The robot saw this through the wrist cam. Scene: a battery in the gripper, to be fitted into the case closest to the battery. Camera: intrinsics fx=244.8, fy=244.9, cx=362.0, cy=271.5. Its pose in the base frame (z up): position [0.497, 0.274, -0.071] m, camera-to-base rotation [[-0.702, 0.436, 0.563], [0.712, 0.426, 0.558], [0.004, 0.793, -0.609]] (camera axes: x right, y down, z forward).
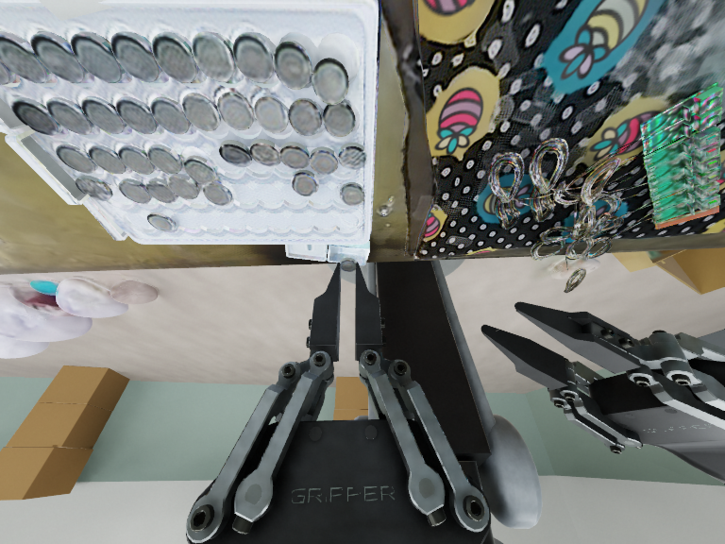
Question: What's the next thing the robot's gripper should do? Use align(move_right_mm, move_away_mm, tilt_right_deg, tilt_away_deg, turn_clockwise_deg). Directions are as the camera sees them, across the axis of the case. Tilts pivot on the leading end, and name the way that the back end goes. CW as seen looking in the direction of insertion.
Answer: align(-0.3, 3.9, -1, 3, 0)

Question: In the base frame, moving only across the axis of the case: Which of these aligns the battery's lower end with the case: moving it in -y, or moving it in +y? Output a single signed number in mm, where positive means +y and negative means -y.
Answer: 2.3

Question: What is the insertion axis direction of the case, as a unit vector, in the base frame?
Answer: [0.00, 0.00, -1.00]

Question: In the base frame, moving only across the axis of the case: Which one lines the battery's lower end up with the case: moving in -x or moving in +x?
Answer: +x

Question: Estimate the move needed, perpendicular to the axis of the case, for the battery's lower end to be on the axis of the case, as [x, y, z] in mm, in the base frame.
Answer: [3.2, 2.3, 0.0]

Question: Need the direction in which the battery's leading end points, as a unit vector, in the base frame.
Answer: [0.05, 0.03, -1.00]
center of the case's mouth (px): [348, 255]
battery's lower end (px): [348, 262]
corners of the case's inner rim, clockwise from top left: [330, 245], [368, 250], [363, 264], [328, 260]
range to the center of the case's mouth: 16.7 cm
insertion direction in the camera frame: [0.00, -0.79, 0.61]
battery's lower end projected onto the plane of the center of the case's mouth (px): [348, 251]
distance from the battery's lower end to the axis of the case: 4.0 mm
